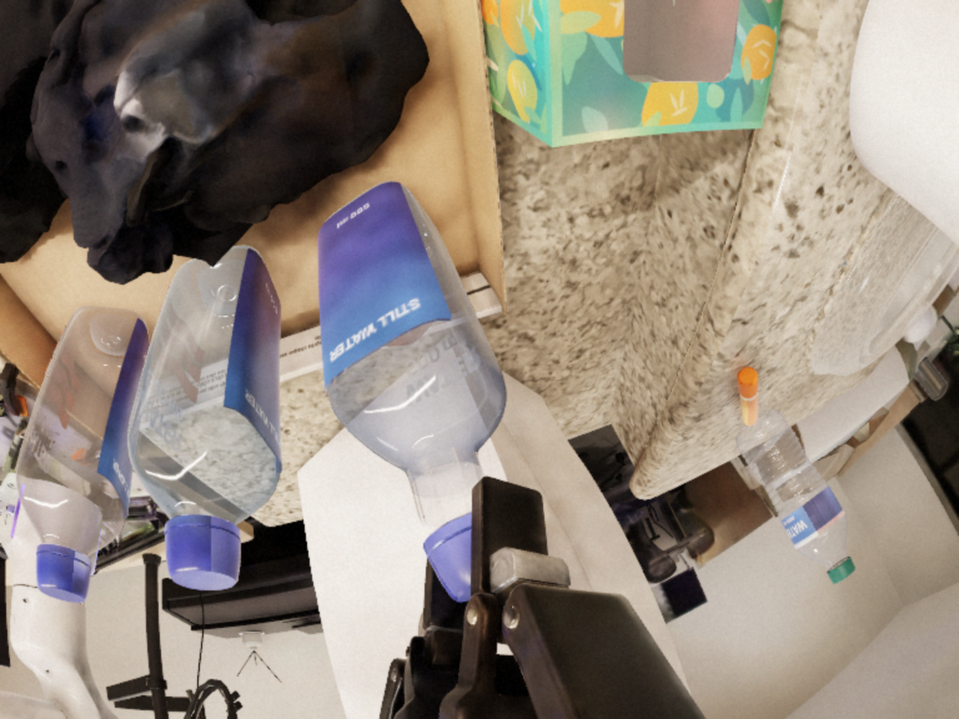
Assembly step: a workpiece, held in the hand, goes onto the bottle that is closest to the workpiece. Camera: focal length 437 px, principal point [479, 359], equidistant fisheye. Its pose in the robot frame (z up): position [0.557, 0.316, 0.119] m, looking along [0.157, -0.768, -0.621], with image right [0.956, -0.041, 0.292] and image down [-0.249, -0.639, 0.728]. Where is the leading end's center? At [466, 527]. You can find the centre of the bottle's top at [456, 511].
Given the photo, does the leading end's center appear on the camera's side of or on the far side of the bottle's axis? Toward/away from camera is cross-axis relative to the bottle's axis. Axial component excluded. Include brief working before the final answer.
Leading end at [466, 527], bottle at [456, 511]
Gap along the axis ≈ 5.8 mm
Pushed straight on, it lands at [462, 512]
Its miss has a component of 2.1 px away from the camera
Scale that way ≈ 1.03 px/mm
Offset = 2.1 / 1.03 = 2.0 mm
Answer: far side

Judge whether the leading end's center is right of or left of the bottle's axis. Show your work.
Leading end at [466, 527], bottle at [456, 511]
Gap along the axis ≈ 5.8 mm
Pushed straight on, it lands at [462, 512]
Its miss has a component of 5.6 px right
Scale that way ≈ 3.02 px/mm
Offset = 5.6 / 3.02 = 1.9 mm
Answer: right

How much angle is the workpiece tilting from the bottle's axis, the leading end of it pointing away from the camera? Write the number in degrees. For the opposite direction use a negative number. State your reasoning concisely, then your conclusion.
If it were straight, the workpiece would be seen about 72° from end-on
It's seen about 73° from end-on
Its tail end leans 73 - 72 = 1° away from the camera, so its leading end points towards the camera
Answer: -1

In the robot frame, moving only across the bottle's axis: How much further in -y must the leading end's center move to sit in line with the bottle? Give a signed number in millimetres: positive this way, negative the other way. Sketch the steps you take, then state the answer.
Move right ≈ -1.9 mm, along [1.00, 0.02, 0.00]
Move away from the camera ≈ -2.0 mm, along [0.02, -1.00, 0.00]
y: -1.9 × 0.02 + -2.0 × -1.0 = 2.0 mm
Answer: -2.0

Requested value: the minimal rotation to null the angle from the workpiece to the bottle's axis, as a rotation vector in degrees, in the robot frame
[-1, -7, 0]

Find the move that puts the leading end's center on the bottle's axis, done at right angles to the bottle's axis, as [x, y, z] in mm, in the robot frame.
[-1.9, 2.0, 0.0]

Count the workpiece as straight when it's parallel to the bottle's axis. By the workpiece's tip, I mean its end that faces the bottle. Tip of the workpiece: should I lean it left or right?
Right.

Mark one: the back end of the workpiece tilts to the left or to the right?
right
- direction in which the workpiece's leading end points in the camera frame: [-0.40, -0.70, 0.58]
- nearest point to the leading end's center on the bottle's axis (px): [460, 527]
